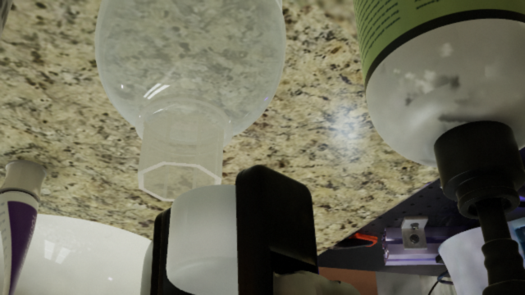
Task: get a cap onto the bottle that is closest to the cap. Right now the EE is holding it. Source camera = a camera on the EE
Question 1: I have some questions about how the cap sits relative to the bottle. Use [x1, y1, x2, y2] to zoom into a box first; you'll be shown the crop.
[110, 25, 380, 295]
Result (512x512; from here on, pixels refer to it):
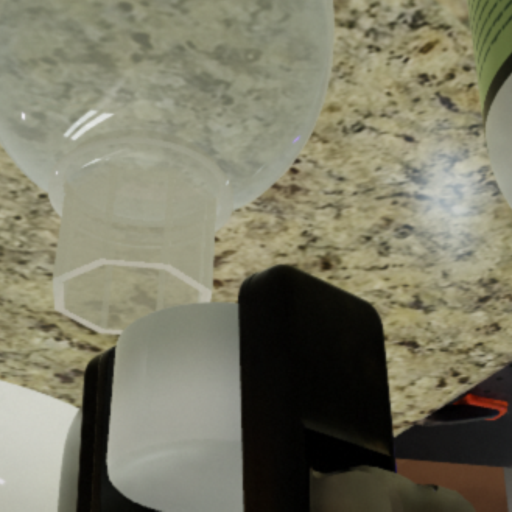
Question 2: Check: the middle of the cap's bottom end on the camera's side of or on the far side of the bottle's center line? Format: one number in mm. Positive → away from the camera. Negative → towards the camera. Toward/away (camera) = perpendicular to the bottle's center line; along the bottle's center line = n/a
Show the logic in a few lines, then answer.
Leading end at [222, 352], bottle at [131, 300]
Gap along the axis ≈ 8.5 mm
Pushed straight on, it lands at [224, 297]
Its miss has a component of 8.4 px towards the camera
Scale that way ≈ 3.37 px/mm
Offset = 8.4 / 3.37 = 2.5 mm
Answer: -2.5
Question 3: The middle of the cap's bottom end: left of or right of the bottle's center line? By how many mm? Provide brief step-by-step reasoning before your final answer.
Leading end at [222, 352], bottle at [131, 300]
Gap along the axis ≈ 8.5 mm
Pushed straight on, it lands at [224, 297]
Its miss has a component of 92.8 px right
Scale that way ≈ 7.06 px/mm
Offset = 92.8 / 7.06 = 13.1 mm
Answer: right, 13.1 mm
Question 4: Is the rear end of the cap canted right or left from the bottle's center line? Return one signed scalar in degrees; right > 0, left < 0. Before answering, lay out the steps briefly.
Leading end at [222, 352]
10 mm back along its center line: [219, 420]
If it were straight, that would be at [220, 420]
The difference has a component of 0.1 px left
At about 7.57 px/mm, that's 0.1 / 7.57 = 0.0 mm
Its rear end leans asin(0.0 / 10) = 0° that way
Answer: 0
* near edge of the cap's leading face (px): [230, 301]
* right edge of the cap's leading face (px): [327, 358]
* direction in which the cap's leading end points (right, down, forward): [0.00, -0.84, 0.55]
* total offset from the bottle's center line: 13.4 mm
